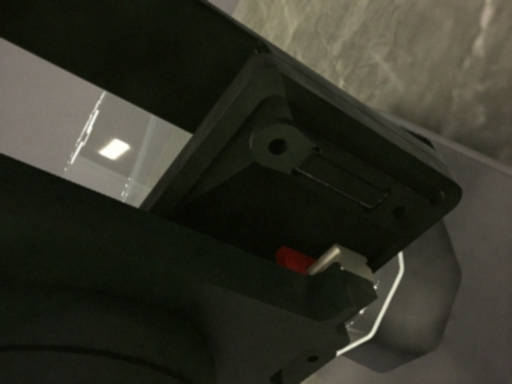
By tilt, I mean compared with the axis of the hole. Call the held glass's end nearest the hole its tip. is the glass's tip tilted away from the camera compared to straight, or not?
no
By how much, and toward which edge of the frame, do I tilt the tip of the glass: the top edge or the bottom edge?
17° toward the top edge
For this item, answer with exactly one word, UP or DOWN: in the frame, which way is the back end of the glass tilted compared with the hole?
UP
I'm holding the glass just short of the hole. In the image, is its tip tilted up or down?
Down
